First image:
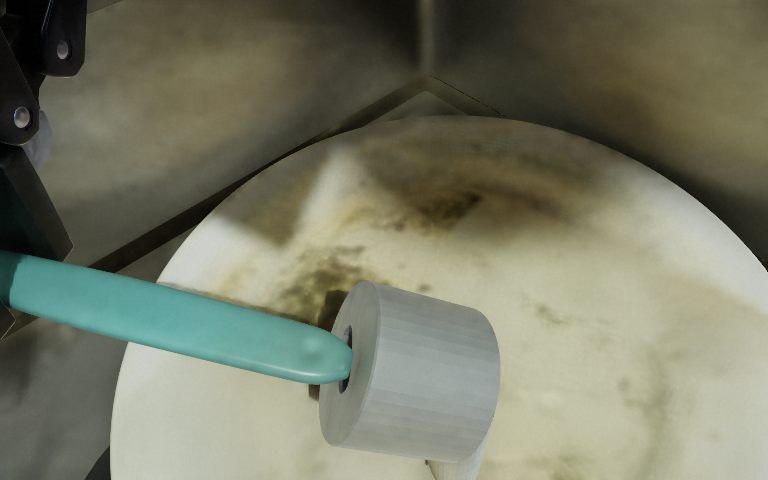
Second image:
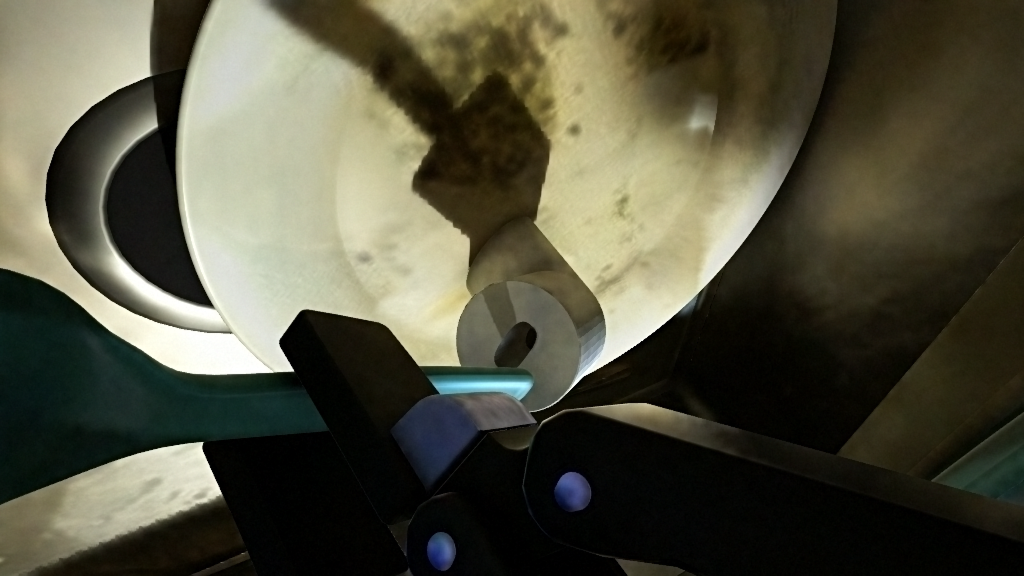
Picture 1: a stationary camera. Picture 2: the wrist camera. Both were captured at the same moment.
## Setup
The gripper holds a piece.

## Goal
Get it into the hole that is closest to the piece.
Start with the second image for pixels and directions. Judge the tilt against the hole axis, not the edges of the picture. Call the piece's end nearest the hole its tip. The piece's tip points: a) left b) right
b
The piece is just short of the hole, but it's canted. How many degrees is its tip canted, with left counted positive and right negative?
-4°
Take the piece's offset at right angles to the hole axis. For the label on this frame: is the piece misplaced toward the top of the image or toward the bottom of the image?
Bottom
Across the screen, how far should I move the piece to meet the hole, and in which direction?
4.8 mm to the left
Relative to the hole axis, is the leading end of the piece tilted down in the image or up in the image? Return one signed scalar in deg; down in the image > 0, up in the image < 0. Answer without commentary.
15
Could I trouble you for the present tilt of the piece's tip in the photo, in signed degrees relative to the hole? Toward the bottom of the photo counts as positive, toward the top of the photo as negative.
+15°
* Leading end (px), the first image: (351, 364)
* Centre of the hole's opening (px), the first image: (345, 358)
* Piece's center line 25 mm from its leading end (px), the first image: (255, 340)
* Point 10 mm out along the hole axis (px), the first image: (311, 351)
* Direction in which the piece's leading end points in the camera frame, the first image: [0.96, 0.26, 0.05]
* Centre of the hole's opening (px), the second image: (514, 347)
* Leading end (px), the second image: (525, 387)
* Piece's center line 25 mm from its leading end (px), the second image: (489, 389)
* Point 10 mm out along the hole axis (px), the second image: (503, 354)
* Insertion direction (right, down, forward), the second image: [0.39, -0.12, 0.91]
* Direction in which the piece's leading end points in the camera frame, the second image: [0.44, 0.14, 0.89]
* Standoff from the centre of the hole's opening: 2.3 mm
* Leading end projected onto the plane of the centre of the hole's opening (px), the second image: (527, 385)
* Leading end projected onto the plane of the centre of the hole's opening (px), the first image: (359, 366)
